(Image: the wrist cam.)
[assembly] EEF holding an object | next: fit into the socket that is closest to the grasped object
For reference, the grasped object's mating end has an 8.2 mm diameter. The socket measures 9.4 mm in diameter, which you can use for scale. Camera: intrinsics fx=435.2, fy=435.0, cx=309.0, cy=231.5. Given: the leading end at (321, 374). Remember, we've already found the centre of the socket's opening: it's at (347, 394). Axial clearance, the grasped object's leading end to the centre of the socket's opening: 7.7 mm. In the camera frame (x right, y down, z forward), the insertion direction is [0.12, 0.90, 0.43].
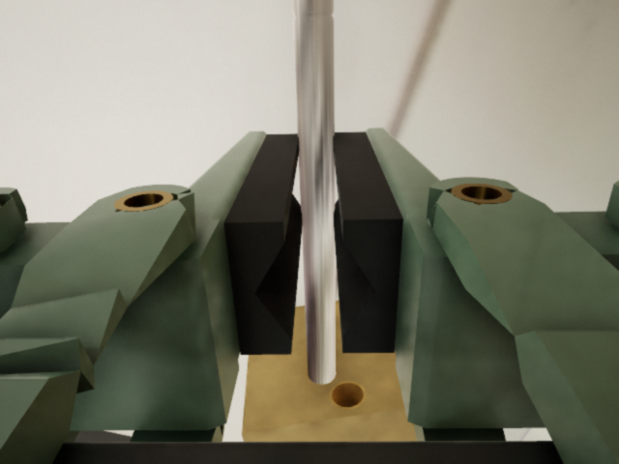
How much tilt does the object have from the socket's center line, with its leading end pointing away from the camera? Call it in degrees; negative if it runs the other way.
1
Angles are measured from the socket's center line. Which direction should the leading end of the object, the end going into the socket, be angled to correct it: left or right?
right
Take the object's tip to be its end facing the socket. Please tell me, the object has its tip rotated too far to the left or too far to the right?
Too far to the left.
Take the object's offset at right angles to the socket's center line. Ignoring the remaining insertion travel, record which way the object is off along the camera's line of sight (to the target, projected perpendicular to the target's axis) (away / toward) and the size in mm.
Away, 1 mm
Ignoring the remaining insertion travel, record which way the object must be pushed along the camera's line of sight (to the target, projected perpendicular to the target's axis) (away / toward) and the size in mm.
Toward, 1 mm
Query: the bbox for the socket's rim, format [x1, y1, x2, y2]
[331, 382, 363, 407]
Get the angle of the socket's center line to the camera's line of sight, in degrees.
44
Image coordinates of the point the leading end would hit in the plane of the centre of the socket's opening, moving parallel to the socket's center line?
(324, 394)
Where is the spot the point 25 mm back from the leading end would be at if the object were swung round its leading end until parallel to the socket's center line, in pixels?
(311, 304)
